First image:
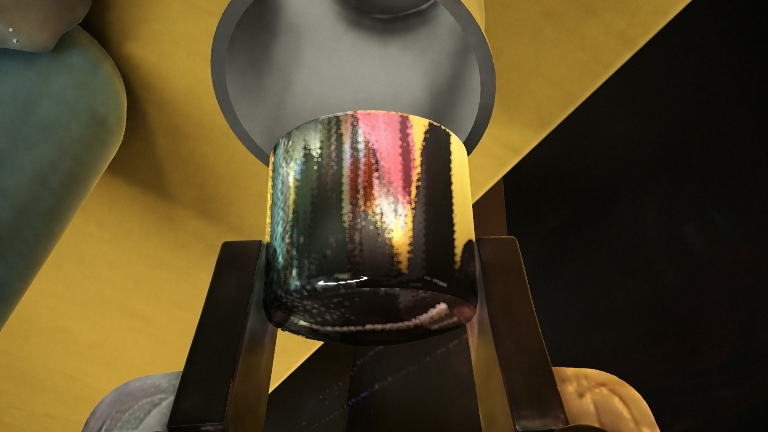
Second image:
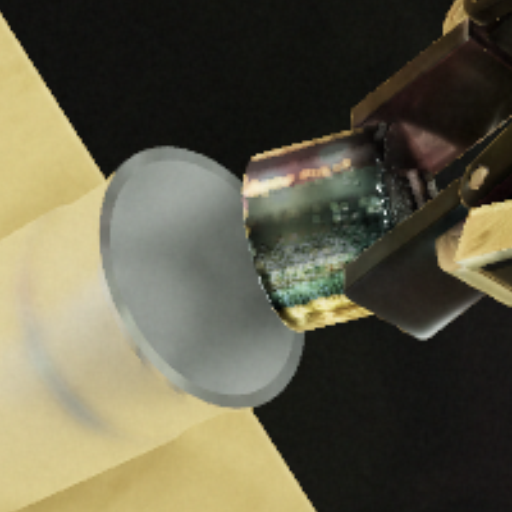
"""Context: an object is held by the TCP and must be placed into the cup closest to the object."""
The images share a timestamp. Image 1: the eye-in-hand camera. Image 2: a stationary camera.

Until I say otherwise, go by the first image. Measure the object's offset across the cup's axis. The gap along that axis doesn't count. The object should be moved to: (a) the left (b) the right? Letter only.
a
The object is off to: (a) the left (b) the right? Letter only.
b
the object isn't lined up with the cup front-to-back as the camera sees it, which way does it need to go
forward, toward the camera
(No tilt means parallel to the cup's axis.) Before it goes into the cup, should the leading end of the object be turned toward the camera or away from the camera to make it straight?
away
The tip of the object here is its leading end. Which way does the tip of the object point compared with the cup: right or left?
Left
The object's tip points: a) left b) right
a
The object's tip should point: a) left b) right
b
